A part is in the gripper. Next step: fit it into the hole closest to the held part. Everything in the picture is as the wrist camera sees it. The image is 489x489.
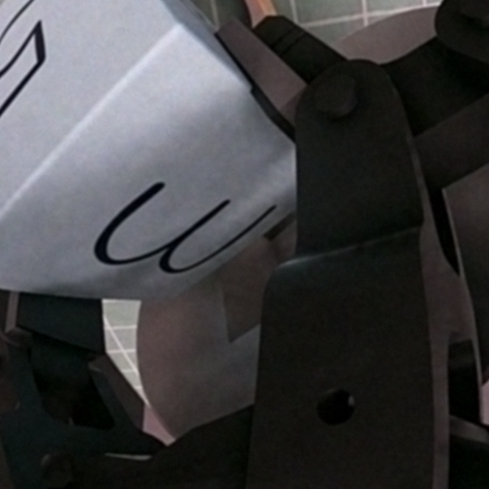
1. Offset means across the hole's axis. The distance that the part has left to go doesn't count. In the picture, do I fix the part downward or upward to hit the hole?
Fix it upward in the picture.
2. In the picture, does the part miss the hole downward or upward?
It misses downward in the picture.
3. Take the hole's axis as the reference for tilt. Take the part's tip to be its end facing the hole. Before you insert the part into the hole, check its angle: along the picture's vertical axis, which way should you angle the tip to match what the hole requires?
Down
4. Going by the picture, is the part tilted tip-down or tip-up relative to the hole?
tip-up
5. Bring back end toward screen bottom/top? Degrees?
Toward screen top, 6°
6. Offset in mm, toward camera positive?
-18.7 mm
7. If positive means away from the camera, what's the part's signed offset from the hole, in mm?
+18.7 mm
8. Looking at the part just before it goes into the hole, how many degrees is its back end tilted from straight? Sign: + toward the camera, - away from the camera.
+34°
